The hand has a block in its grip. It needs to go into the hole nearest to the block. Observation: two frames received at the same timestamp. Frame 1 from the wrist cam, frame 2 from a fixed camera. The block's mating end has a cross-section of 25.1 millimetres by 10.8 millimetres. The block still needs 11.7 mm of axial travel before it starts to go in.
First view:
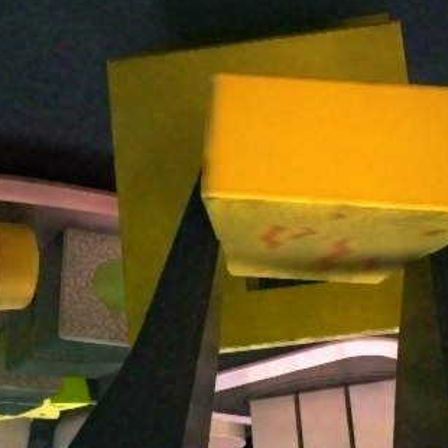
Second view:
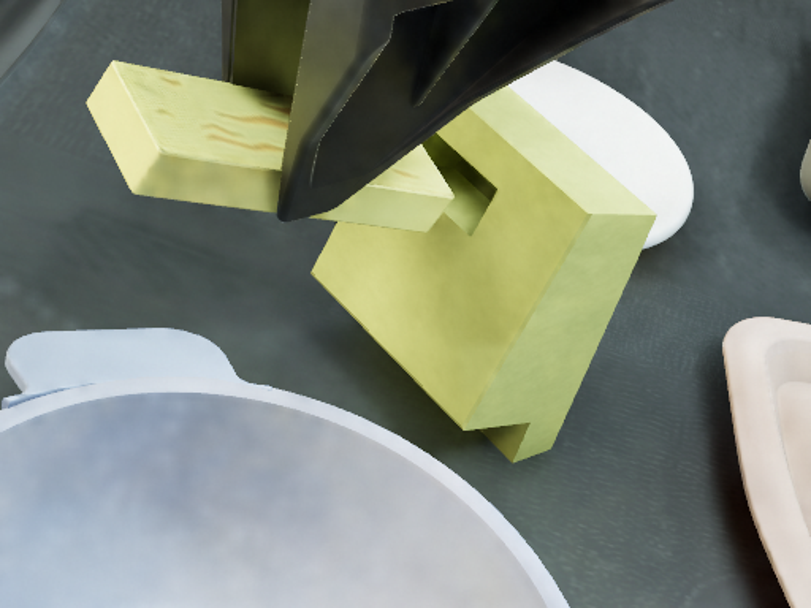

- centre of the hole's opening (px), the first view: (316, 248)
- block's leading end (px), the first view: (305, 247)
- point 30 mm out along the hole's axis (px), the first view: (303, 222)
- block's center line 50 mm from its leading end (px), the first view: (330, 196)
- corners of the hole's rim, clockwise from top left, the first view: (239, 223), (385, 205), (394, 273), (246, 291)
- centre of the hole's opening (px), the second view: (445, 177)
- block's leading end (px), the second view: (416, 174)
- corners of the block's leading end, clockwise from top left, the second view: (404, 115), (457, 198), (428, 234), (377, 152)
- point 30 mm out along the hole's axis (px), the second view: (351, 174)
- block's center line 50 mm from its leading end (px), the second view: (231, 144)
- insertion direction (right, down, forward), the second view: [0.66, -0.03, 0.75]
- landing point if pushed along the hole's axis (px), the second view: (451, 175)
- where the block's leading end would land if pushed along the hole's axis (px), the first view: (310, 256)

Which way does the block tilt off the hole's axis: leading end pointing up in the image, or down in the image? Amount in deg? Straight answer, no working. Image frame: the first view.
up, 0.7 deg

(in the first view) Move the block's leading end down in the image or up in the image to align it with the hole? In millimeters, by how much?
up, 1.4 mm

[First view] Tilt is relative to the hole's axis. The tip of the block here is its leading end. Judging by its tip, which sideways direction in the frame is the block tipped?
Left

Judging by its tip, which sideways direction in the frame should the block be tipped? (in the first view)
Right

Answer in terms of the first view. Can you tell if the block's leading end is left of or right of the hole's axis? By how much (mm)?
left, 1.1 mm

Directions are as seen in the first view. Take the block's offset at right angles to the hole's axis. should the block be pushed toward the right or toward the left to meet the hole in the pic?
toward the right

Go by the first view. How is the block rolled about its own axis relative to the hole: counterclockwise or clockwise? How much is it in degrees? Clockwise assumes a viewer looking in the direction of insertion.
clockwise, 9.7 deg

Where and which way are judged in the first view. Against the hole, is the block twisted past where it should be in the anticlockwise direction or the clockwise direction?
clockwise
